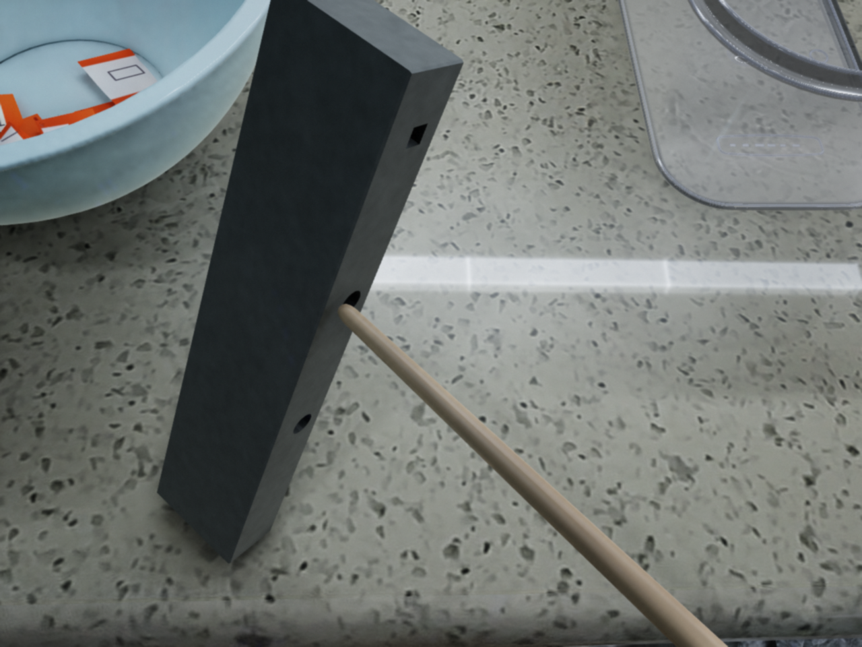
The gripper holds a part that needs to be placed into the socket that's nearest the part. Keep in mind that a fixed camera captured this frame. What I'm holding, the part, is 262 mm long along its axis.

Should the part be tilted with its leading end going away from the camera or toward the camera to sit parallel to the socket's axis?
away
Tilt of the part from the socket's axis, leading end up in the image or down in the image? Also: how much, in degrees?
up, 4 degrees
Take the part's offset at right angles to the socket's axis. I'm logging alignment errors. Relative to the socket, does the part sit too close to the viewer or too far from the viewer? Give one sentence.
It sits too close to the viewer.
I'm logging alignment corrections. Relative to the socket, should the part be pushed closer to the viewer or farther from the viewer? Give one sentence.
It should be pushed farther from the viewer.
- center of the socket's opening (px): (350, 302)
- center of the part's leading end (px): (340, 307)
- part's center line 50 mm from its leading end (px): (531, 486)
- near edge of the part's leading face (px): (338, 305)
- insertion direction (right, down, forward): [-0.76, -0.60, 0.26]
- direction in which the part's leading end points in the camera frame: [-0.73, -0.66, 0.18]
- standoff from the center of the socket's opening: 2 mm
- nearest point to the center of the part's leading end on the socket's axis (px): (357, 308)
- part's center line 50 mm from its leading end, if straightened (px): (543, 473)
